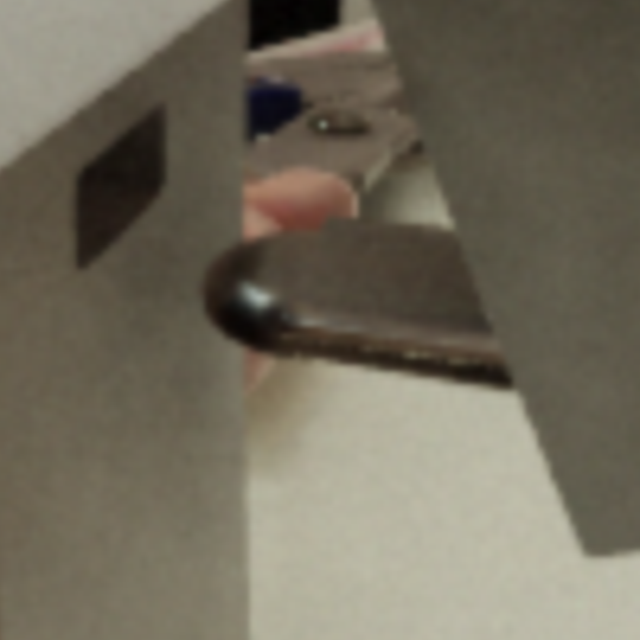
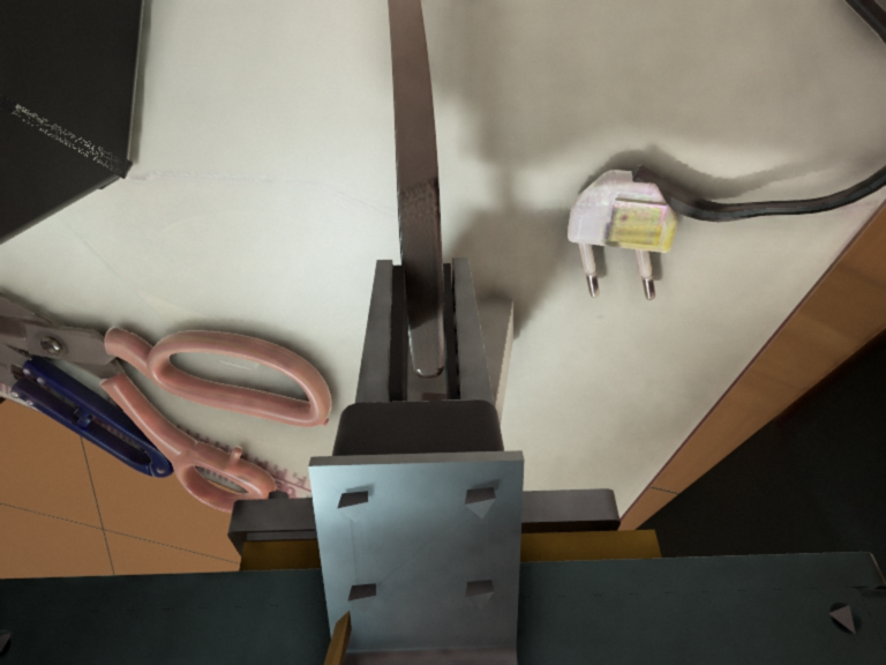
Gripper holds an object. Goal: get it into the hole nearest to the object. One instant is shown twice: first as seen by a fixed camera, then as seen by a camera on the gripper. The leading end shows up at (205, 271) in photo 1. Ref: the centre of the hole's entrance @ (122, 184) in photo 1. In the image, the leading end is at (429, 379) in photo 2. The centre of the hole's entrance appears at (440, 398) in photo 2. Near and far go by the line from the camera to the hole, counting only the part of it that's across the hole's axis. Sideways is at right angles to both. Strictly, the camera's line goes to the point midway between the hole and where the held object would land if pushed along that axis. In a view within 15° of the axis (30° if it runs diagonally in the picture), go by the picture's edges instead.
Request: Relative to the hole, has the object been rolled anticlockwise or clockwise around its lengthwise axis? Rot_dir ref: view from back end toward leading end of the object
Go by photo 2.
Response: anticlockwise
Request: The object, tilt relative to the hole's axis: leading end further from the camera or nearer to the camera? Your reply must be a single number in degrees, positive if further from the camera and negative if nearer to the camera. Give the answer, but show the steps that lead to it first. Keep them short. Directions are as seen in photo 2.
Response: If it were straight, the object would be seen about 53° from end-on
It's seen about 55° from end-on
Its back end leans 55 - 53 = 2° further from the camera, so its leading end points nearer to the camera
So: -2
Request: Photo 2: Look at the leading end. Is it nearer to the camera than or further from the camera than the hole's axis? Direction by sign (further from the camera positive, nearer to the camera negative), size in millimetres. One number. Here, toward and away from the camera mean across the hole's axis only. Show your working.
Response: Photo 2: leading end at (429, 379), hole at (440, 398)
Photo 1: leading end at (205, 271), hole at (122, 184)
Let g be the gap along the axis, d the offset away from photo 2's camera, and s the offset to the right in photo 2
s ≈ -2.9 mm
In photo 2 it looks 5.8 mm out along the axis: 0.78 g + 0.62 d + 0.01 s = 5.8
In photo 1 it looks 3.5 mm across the axis (down is positive): 0.84 d + 0.55 s = 3.5
Solving: g = 2.7 mm, d = 6.1 mm
So: +6.1
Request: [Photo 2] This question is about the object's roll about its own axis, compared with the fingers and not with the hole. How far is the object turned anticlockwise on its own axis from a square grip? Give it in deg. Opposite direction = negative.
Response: +1
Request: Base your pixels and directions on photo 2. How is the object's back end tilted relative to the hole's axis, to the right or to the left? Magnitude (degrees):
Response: 0°
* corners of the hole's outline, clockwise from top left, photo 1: (73, 176), (165, 98), (165, 191), (75, 281)
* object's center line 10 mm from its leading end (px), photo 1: (422, 302)
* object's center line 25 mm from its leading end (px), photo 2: (423, 306)
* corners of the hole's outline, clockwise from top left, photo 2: (421, 392), (462, 394), (459, 404), (418, 401)
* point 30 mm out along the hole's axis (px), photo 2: (433, 310)
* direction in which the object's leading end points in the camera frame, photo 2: [0.05, 0.85, 0.52]
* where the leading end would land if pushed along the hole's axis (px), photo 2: (429, 386)
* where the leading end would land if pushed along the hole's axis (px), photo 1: (152, 264)
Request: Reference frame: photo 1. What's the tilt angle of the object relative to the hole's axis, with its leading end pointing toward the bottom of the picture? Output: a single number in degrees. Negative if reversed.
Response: -1
